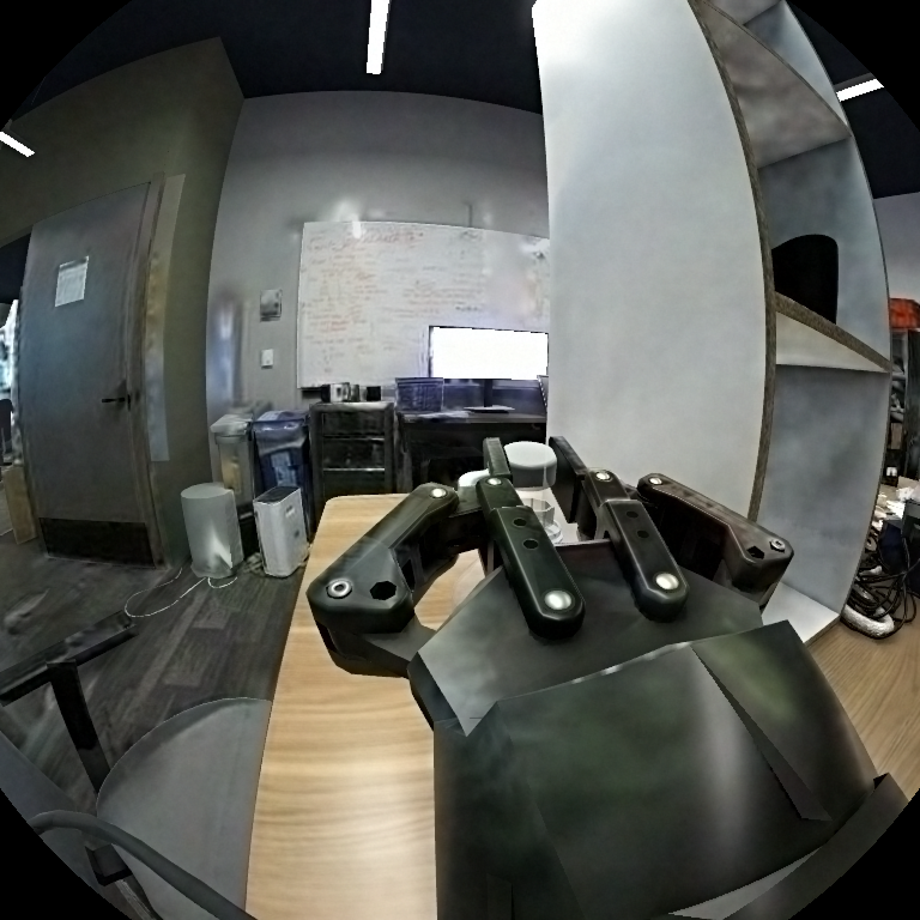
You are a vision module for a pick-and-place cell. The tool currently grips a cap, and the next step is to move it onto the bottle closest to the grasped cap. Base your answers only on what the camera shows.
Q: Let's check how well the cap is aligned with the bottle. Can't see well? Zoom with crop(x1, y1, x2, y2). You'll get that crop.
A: crop(470, 420, 590, 540)
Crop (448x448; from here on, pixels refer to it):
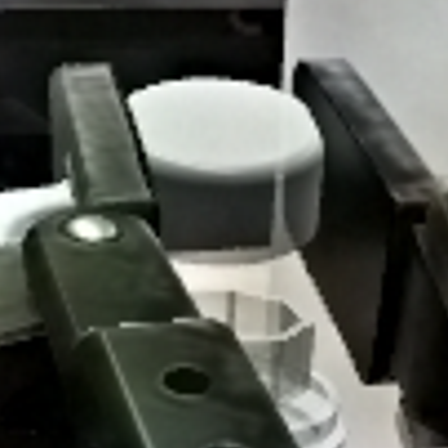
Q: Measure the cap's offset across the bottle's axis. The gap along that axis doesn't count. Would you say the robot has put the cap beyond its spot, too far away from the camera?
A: Yes
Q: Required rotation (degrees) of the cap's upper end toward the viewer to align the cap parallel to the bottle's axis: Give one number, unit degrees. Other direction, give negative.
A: -15.4
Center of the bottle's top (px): [224, 313]
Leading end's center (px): [212, 209]
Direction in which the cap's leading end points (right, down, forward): [0.03, 0.89, 0.45]
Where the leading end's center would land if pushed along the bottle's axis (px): [207, 282]
